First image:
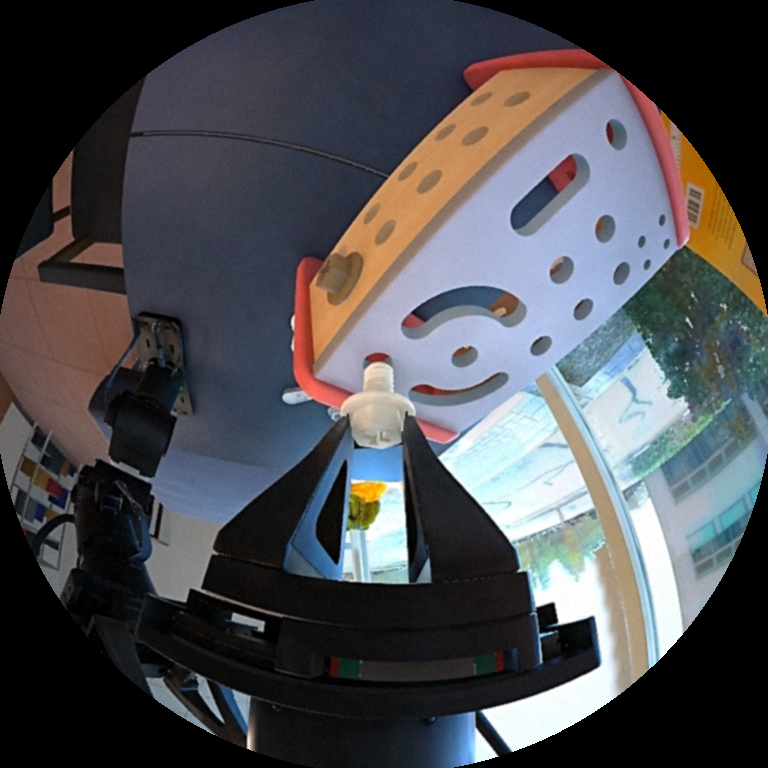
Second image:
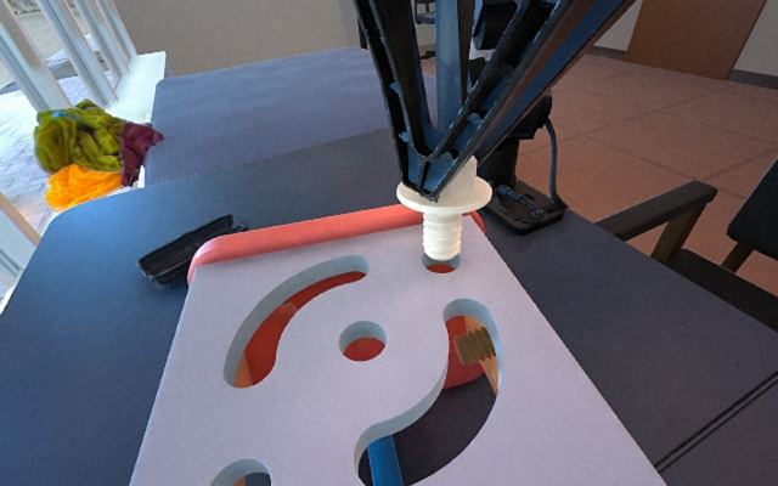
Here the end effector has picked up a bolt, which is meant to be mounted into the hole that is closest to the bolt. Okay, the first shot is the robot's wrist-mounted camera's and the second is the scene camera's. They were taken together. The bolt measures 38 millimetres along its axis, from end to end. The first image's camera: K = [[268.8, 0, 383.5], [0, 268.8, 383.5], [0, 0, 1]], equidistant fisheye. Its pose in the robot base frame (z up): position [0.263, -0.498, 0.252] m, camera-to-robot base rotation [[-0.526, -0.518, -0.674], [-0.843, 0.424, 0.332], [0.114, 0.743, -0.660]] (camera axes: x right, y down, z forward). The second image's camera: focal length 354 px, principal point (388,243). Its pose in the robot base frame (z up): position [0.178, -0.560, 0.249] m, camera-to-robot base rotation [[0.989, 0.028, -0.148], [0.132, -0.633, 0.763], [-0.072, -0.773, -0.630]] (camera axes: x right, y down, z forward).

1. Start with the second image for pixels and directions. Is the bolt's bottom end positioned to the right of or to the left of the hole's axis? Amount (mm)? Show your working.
Leading end at (441,253), hole at (440,259)
Gap along the axis ≈ 4.0 mm
Pushed straight in, it lands at (441,260)
Its miss has a component of 0.1 px right
Scale that way ≈ 2.54 px/mm
Offset = 0.1 / 2.54 = 0.0 mm
Answer: 0.0 mm

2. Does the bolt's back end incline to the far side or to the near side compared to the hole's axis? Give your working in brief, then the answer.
Leading end at (441,253)
20 mm back along its center line: (442,207)
If it were straight, that would be at (442,210)
The difference has a component of 4.3 px to the far side
At about 1.56 px/mm, that's 4.3 / 1.56 = 2.8 mm
Its back end leans asin(2.8 / 20) = 8° that way, so its leading end points to the near side
Answer: Far side
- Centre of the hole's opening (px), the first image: (377,364)
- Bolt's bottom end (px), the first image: (379,368)
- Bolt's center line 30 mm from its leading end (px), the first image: (378,421)
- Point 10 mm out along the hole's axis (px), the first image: (379,378)
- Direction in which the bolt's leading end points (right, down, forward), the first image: [0.01, -0.79, 0.61]
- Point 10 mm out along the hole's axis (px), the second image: (441,240)
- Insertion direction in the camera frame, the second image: [0.07, 0.77, 0.63]
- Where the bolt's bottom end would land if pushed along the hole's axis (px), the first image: (378,363)
